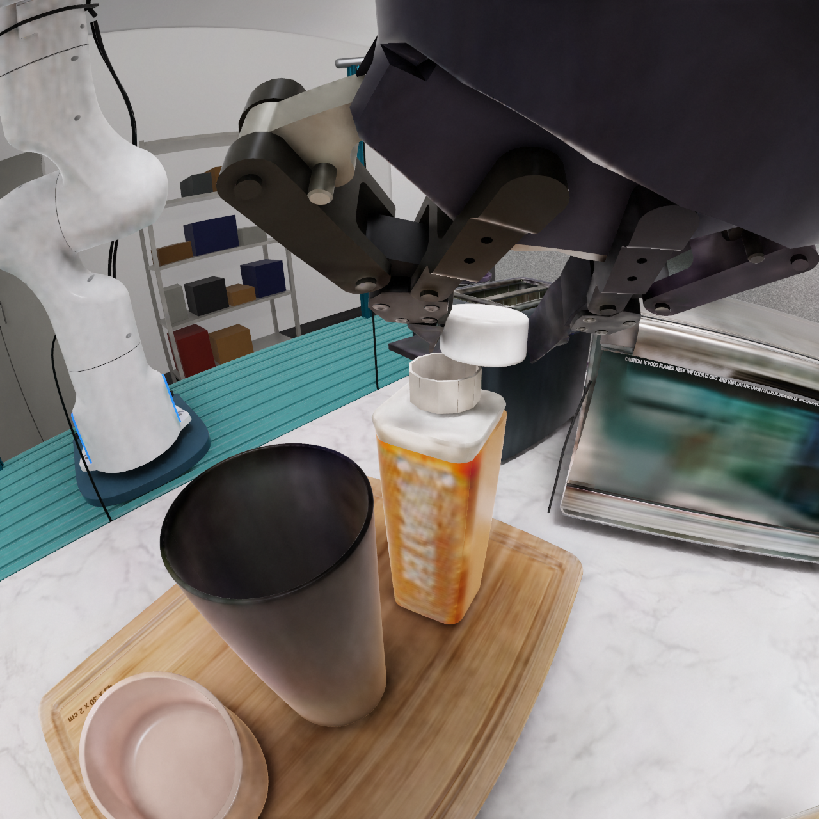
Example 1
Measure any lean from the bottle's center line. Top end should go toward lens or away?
toward
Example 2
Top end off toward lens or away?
away
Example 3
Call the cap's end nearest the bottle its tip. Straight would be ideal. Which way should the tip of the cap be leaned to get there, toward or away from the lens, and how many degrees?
Away from the lens, 4°
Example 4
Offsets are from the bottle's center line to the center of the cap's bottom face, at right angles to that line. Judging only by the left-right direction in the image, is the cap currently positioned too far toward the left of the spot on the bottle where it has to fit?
No
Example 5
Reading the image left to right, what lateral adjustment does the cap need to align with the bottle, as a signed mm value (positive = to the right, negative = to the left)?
-19 mm
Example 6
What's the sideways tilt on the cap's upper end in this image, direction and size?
Right, 3°
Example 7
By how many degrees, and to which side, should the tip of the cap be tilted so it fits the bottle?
3° to the right
